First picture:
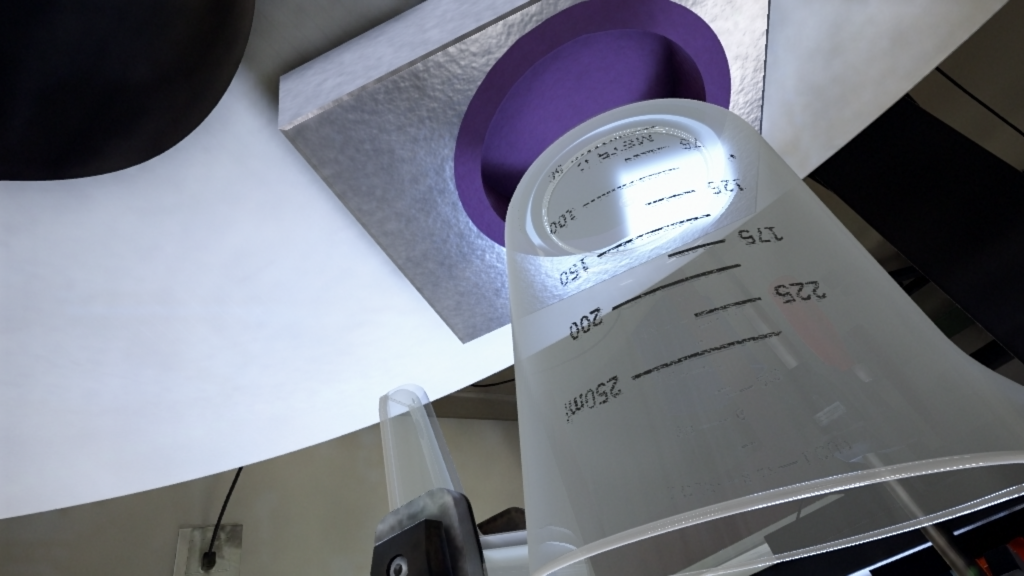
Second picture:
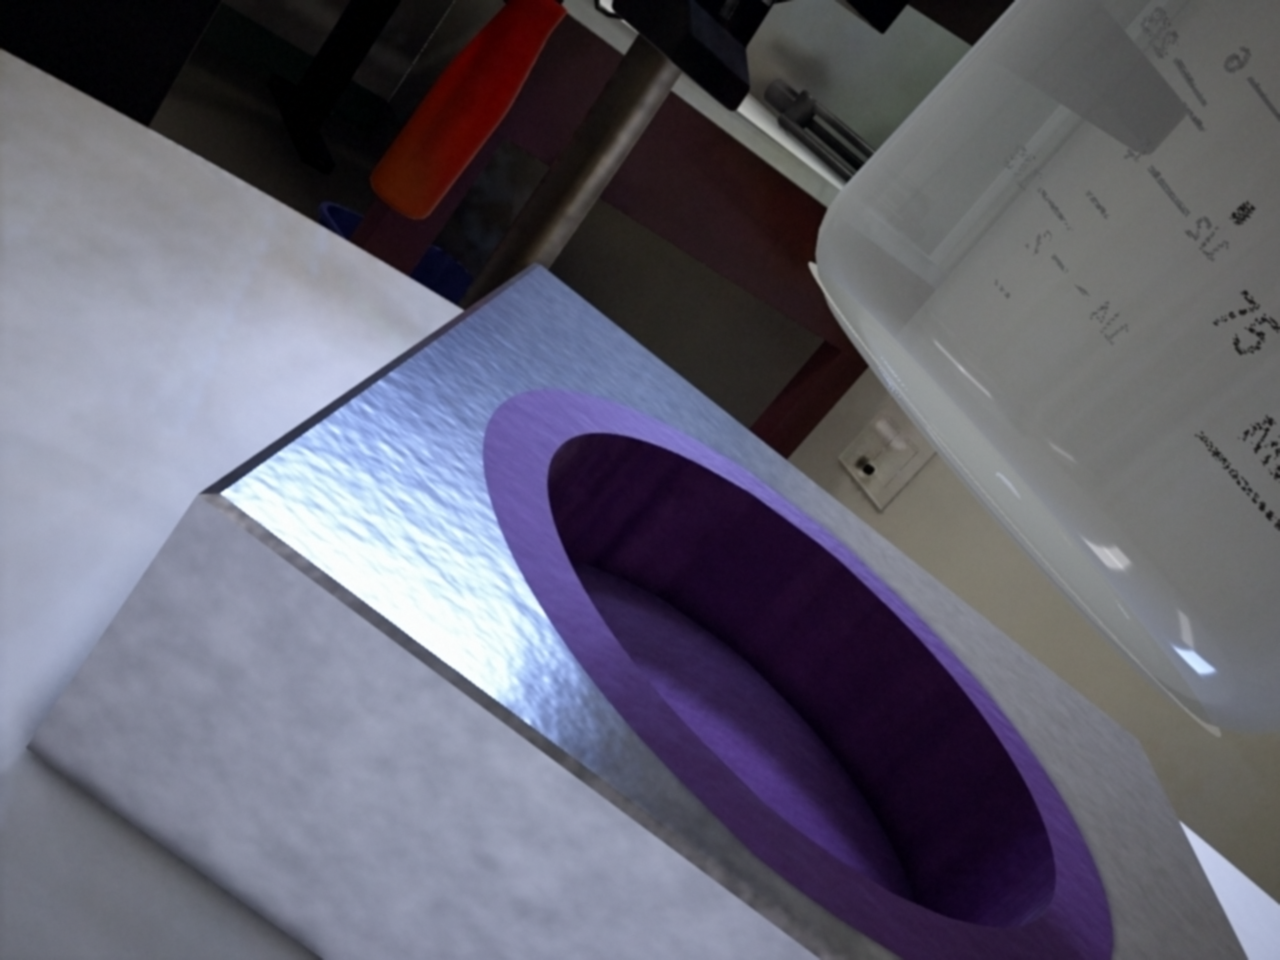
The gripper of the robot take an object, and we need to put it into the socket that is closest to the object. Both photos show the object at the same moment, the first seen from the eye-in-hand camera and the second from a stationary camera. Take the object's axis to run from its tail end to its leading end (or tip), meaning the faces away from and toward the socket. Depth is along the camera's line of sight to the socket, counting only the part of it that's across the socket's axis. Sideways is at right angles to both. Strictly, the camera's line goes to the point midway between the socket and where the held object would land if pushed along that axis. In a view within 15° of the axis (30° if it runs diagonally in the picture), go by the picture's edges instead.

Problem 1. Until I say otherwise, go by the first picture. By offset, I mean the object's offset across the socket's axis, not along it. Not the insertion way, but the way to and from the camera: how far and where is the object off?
5.6 mm too close to the camera
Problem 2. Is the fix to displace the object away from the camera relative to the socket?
Yes
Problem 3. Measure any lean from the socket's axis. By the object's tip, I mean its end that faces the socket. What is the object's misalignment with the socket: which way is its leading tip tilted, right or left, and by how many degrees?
Right, 9 degrees
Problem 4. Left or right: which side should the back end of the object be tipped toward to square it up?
Right
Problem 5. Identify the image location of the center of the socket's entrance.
(594, 152)
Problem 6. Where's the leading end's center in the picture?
(626, 198)
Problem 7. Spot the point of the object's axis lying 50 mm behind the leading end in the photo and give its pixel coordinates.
(692, 361)
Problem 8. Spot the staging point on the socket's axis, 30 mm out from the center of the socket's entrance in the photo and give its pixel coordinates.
(635, 213)
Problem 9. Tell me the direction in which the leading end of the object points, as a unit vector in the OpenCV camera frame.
[-0.15, -0.79, 0.59]
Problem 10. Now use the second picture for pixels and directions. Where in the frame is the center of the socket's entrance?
(809, 649)
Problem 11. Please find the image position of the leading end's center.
(998, 493)
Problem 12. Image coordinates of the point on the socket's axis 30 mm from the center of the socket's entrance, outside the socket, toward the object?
(991, 459)
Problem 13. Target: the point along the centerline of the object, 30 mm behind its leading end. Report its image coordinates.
(1245, 297)
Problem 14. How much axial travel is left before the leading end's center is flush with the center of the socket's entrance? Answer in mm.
28.5 mm
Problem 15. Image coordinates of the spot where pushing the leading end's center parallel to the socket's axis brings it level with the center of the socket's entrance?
(819, 678)
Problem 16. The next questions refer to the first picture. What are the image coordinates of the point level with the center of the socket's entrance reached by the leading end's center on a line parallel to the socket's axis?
(587, 141)
